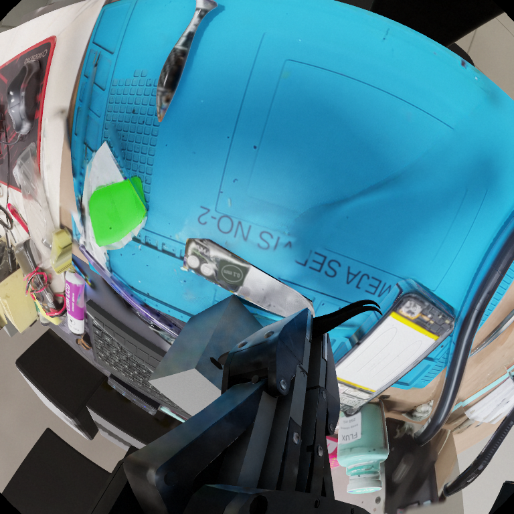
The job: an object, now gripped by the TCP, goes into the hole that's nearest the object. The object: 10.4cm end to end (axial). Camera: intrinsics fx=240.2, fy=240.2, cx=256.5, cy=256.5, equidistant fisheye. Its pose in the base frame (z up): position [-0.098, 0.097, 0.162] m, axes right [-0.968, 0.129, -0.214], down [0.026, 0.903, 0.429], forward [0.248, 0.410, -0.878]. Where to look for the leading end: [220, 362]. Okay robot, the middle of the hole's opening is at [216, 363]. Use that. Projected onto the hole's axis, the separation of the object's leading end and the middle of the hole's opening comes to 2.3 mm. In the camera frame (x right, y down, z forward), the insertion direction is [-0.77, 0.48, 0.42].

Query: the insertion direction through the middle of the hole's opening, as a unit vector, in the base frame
[0.86, 0.51, 0.00]
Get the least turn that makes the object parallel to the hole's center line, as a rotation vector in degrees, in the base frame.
[0, -1, 0]
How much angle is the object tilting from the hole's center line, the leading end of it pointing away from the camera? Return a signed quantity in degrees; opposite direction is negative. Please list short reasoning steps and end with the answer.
If it were straight, the object would be seen about 46° from end-on
It's seen about 46° from end-on
Its tail end leans 46 - 46 = 0°
Answer: 0
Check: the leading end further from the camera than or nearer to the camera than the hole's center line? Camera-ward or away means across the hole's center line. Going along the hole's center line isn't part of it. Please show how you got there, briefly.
Leading end at [220, 362], hole at [216, 363]
Gap along the axis ≈ 2.3 mm
Pushed straight in, it lands at [217, 362]
Its miss has a component of 1.7 px further from the camera
Scale that way ≈ 1.04 px/mm
Offset = 1.7 / 1.04 = 1.6 mm
Answer: Further
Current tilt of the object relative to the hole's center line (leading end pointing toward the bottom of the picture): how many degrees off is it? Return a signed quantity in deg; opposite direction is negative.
-1
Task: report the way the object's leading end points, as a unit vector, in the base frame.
[0.87, 0.50, -0.01]
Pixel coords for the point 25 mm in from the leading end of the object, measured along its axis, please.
[248, 352]
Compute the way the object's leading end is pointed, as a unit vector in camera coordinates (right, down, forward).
[-0.77, 0.47, 0.43]
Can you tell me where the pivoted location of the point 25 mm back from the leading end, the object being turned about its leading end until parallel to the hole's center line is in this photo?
[248, 352]
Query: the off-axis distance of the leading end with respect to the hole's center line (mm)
1.7 mm
